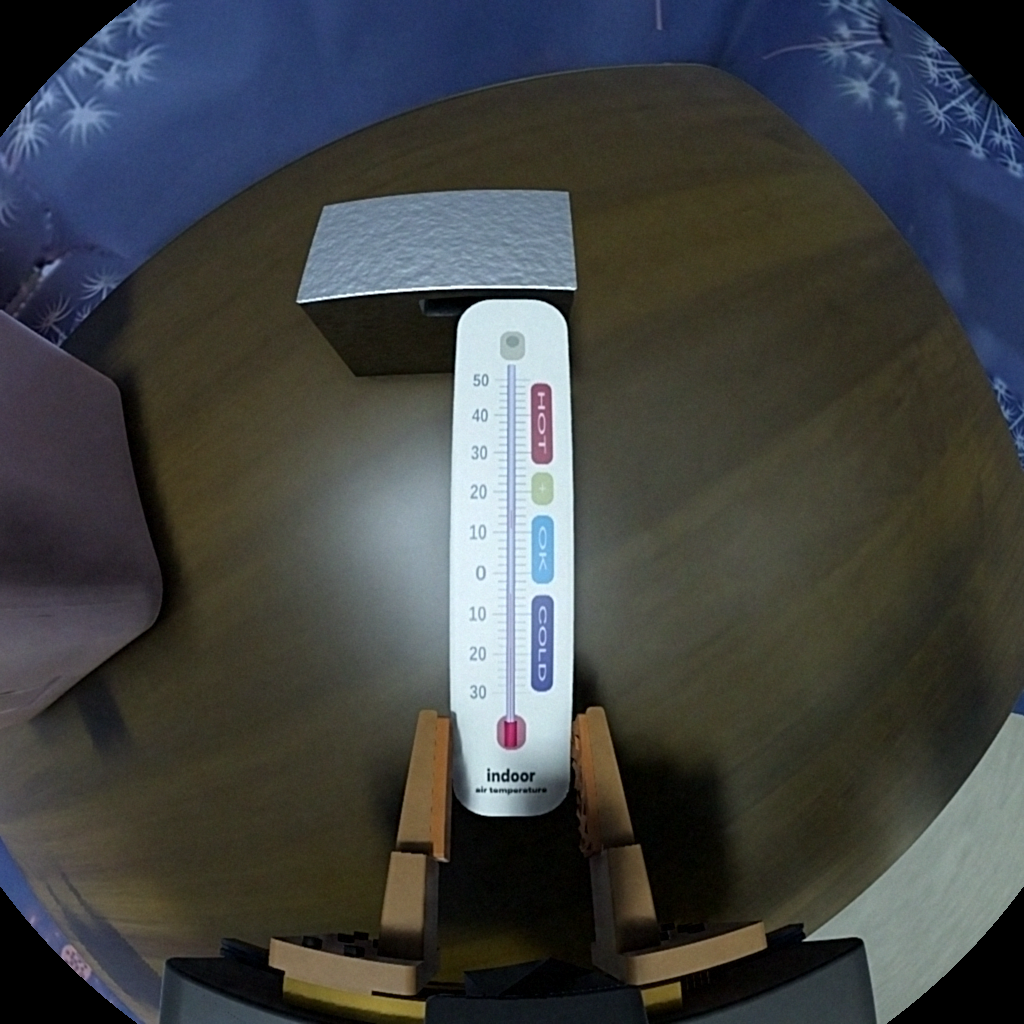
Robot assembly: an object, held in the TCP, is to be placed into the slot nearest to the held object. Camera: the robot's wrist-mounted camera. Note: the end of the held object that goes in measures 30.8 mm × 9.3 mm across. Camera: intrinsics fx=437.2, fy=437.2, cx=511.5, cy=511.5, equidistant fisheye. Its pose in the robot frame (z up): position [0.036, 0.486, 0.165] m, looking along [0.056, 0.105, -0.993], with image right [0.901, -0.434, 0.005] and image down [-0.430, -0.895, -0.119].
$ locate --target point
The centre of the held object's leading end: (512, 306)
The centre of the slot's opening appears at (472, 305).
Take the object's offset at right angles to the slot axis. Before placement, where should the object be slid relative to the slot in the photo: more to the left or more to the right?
It should be slid more to the left.

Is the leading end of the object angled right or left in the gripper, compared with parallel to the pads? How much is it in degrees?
0 degrees

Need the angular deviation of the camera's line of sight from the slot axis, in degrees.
56

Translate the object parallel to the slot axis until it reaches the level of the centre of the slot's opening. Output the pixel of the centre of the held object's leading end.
(512, 298)

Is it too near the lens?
Yes

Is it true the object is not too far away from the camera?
Yes

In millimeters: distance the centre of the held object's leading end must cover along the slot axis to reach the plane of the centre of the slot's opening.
2.8 mm

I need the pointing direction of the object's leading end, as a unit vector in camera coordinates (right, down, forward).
[0.00, -0.99, 0.12]

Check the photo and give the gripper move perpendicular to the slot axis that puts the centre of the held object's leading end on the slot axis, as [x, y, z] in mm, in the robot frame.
[-10.9, 5.4, -3.9]

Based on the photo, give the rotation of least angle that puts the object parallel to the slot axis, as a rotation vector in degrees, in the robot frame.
[0, 0, 0]

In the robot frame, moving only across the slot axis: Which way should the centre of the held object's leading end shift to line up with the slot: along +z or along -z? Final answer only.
-z

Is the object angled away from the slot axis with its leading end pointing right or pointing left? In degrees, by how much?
0 degrees

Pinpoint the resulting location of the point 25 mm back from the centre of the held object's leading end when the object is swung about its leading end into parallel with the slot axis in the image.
(511, 381)

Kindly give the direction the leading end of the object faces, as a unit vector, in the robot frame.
[0.44, 0.90, 0.00]
